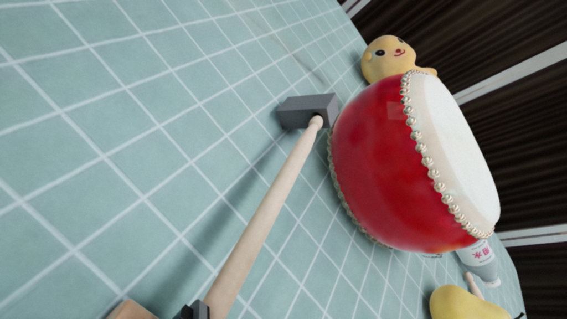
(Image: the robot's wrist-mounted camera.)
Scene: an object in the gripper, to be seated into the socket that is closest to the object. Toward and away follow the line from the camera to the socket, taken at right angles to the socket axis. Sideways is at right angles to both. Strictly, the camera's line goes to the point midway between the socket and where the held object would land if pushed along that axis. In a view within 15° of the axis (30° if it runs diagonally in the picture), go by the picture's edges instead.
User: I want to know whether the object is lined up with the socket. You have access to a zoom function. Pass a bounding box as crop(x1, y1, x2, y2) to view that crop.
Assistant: crop(260, 70, 360, 170)
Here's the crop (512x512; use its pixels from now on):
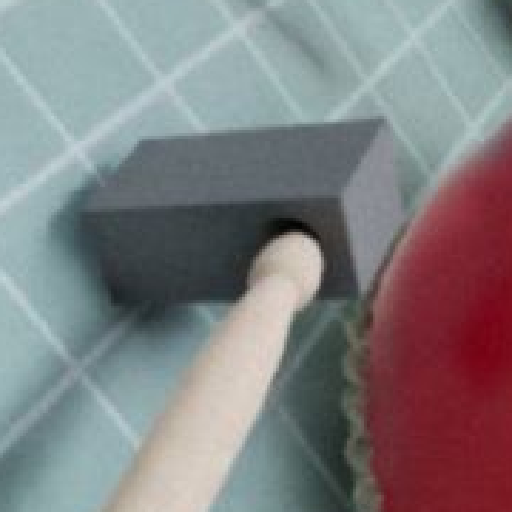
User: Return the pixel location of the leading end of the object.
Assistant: (301, 246)
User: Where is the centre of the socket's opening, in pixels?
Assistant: (288, 247)
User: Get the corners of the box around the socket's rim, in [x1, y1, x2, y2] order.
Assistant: [255, 217, 321, 277]
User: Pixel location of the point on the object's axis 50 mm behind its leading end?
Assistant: (225, 384)
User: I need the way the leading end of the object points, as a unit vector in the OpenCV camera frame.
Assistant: [0.38, -0.63, 0.68]
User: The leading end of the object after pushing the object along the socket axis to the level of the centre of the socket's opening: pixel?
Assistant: (302, 245)
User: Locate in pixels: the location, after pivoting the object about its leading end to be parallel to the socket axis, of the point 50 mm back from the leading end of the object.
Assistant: (219, 383)
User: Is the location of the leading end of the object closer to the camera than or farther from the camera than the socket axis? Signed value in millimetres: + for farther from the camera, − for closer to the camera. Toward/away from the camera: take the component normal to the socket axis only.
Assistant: -2.4
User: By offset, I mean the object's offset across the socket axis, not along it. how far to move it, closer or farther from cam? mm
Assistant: farther, 2.4 mm
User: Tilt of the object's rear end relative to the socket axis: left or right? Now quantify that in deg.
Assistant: Right, 1.1°
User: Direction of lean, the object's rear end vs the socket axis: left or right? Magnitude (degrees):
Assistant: Right, 1.1°
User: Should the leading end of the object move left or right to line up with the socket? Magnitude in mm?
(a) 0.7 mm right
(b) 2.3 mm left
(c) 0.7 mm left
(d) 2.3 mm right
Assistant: b
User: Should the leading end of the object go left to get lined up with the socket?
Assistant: Yes
